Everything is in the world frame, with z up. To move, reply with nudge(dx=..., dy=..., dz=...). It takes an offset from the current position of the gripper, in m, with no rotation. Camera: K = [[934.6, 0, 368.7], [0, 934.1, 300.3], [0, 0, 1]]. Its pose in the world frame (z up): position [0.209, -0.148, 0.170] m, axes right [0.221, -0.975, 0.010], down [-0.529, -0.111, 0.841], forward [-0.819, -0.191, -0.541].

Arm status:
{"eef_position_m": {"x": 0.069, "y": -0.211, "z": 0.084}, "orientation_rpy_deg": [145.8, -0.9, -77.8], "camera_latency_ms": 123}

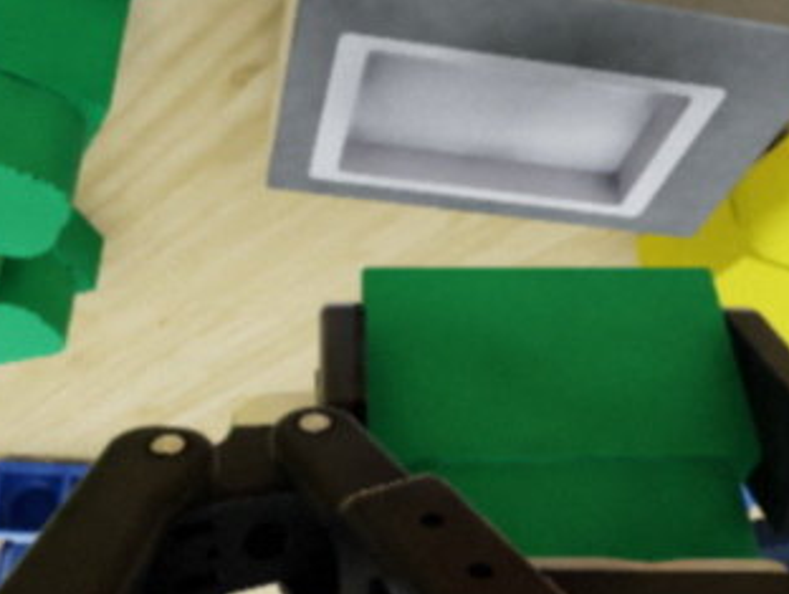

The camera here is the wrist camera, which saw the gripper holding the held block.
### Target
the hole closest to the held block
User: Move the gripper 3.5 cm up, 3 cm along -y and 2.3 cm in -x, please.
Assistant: nudge(dx=-0.023, dy=-0.030, dz=0.035)
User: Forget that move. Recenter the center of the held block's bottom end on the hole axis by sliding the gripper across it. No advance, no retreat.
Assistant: nudge(dx=0.003, dy=0.001, dz=0.000)
